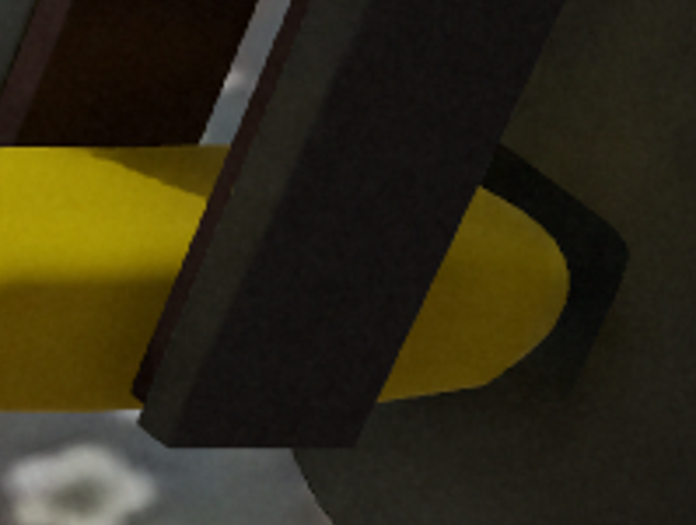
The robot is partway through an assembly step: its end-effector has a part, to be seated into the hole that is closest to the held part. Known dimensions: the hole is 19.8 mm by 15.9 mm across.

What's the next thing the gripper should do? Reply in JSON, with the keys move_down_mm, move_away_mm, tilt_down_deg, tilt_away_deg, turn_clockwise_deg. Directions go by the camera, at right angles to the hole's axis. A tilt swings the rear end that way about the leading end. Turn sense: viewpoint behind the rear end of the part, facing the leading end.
{"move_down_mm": -0.2, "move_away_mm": 0.1, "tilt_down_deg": -1, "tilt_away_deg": 0, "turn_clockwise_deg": -2}
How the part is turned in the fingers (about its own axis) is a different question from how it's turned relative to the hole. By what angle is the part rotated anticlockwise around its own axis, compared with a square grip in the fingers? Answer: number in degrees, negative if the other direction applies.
-3.9
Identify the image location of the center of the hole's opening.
(515, 268)
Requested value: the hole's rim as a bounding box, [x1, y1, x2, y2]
[398, 121, 638, 418]
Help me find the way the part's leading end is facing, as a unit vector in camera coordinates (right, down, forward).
[0.66, 0.02, 0.75]
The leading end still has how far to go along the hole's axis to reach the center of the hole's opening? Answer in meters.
0.0013 m
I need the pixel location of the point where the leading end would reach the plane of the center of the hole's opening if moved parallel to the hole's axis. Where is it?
(517, 271)
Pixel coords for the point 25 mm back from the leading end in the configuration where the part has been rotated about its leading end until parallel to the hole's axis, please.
(293, 272)
